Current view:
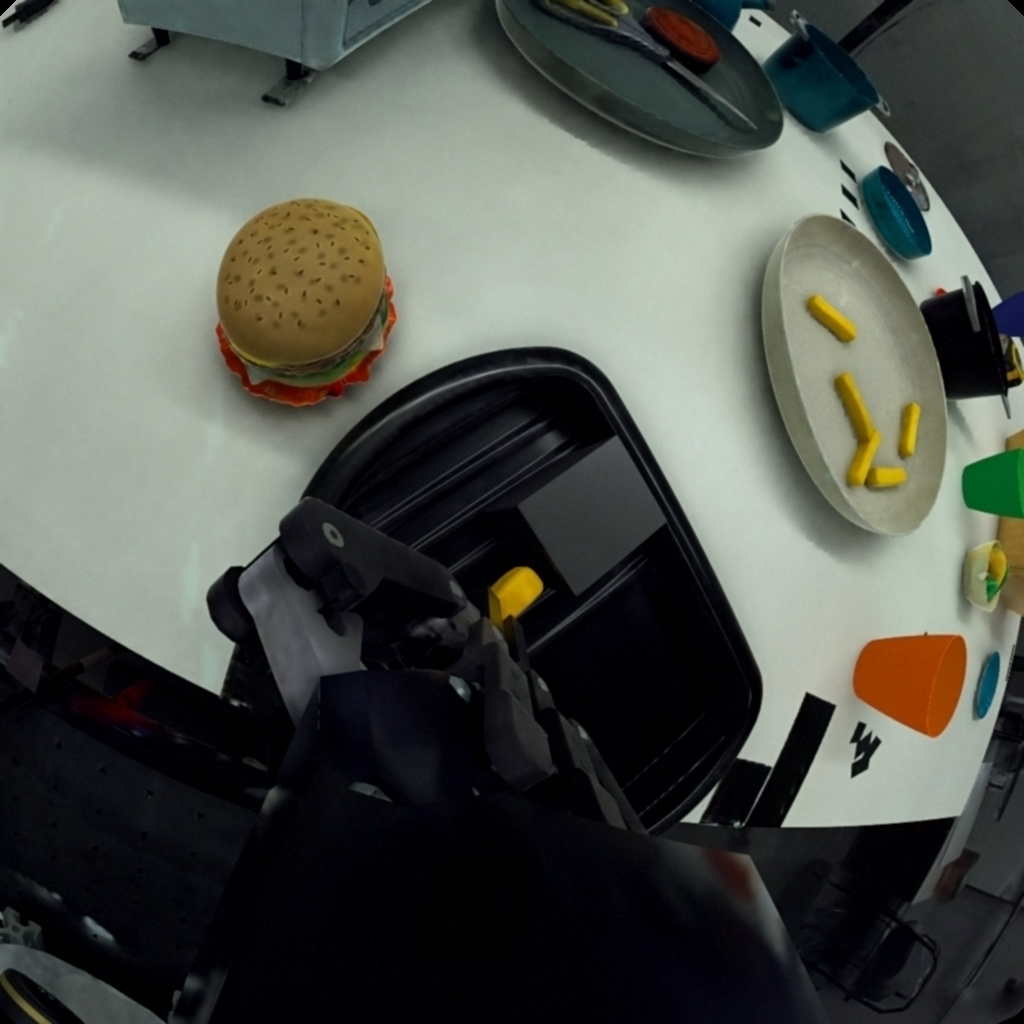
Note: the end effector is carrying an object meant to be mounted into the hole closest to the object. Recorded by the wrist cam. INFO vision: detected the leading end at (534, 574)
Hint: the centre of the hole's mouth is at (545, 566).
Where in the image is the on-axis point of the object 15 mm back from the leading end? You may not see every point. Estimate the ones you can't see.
(504, 601)
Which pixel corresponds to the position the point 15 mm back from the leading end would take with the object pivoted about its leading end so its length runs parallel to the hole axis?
(502, 598)
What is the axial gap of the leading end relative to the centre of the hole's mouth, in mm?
5.4 mm
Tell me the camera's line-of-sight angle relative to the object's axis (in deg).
76°
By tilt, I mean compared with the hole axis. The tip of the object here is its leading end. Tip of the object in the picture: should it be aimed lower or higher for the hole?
lower
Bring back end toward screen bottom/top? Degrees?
Toward screen top, 6°
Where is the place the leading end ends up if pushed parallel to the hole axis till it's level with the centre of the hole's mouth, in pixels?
(545, 565)
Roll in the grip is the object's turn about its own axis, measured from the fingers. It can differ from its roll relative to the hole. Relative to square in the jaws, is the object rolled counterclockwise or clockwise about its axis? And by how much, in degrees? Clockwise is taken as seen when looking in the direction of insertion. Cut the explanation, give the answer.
Counterclockwise, 2°
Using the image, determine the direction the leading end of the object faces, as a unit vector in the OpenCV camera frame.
[0.72, -0.63, 0.30]
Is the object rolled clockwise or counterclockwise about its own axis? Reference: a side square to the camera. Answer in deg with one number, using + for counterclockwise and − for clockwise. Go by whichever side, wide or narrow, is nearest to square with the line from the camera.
-17
